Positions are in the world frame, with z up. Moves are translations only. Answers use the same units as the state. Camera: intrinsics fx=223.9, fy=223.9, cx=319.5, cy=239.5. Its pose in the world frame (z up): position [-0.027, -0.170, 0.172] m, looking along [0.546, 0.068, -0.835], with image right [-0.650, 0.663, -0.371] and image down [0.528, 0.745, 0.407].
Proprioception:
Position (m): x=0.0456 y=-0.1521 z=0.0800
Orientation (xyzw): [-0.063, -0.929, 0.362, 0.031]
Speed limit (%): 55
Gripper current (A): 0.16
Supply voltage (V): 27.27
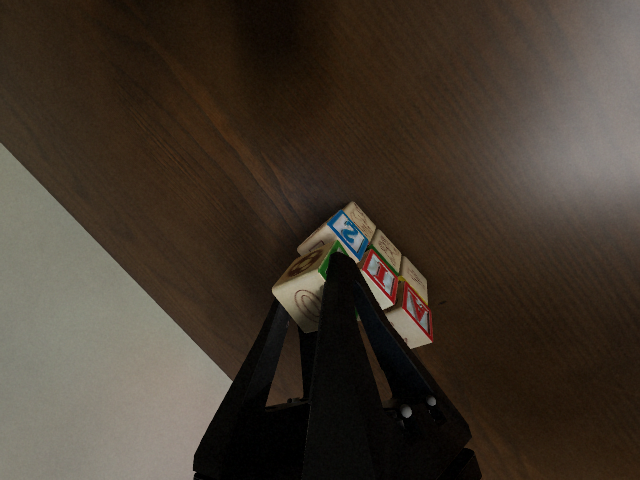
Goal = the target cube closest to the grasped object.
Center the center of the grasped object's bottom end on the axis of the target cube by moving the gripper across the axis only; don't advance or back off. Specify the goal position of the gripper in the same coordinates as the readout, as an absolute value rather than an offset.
x=0.0486 y=-0.1583 z=0.0800
